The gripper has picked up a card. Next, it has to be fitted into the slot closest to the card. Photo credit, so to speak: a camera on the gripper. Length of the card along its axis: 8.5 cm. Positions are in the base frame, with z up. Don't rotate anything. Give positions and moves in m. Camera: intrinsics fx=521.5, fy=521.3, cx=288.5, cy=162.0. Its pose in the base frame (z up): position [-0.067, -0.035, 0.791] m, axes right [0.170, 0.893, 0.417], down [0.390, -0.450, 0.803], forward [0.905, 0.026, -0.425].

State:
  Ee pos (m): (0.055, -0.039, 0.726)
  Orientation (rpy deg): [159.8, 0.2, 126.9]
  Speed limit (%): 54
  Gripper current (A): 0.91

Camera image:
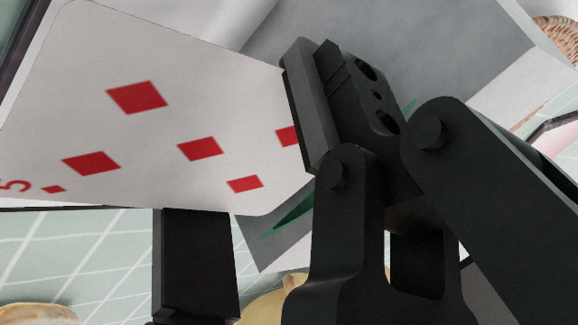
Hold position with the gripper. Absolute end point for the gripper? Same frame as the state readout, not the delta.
(0.055, -0.039, 0.726)

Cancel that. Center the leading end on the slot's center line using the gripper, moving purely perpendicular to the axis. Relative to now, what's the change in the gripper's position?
(0.001, -0.002, 0.004)

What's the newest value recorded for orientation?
[159.8, 0.2, 126.9]
